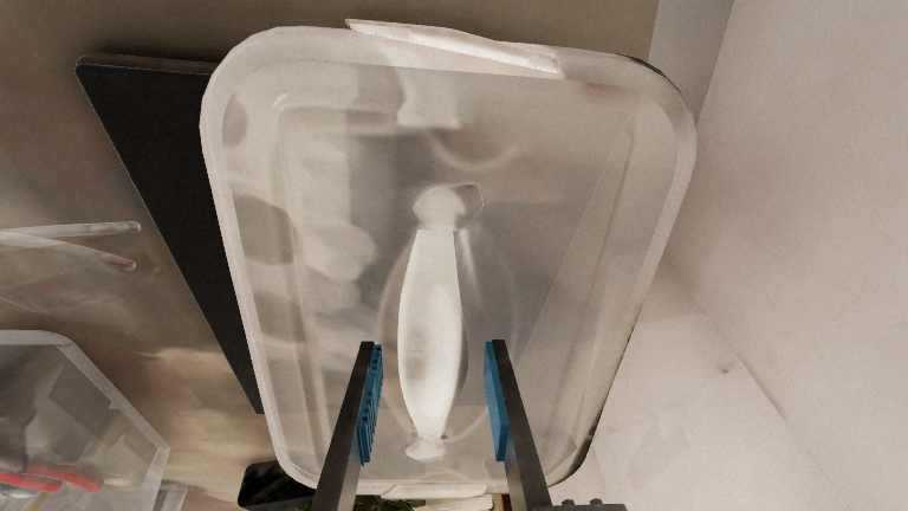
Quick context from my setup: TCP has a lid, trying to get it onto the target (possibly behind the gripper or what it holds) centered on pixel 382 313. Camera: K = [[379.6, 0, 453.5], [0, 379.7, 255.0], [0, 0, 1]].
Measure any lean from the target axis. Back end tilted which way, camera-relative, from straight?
Toward the camera.
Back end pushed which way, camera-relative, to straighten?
Away from the camera.
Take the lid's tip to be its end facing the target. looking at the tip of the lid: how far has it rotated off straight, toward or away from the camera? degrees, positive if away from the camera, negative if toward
+15°
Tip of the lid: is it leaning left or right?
Right.
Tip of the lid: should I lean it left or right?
Left.
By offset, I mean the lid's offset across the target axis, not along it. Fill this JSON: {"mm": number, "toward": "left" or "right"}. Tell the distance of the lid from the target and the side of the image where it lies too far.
{"mm": 32.8, "toward": "right"}
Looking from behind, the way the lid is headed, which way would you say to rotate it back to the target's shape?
Clockwise.
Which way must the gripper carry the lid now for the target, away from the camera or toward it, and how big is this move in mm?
Away from the camera, 31.2 mm.
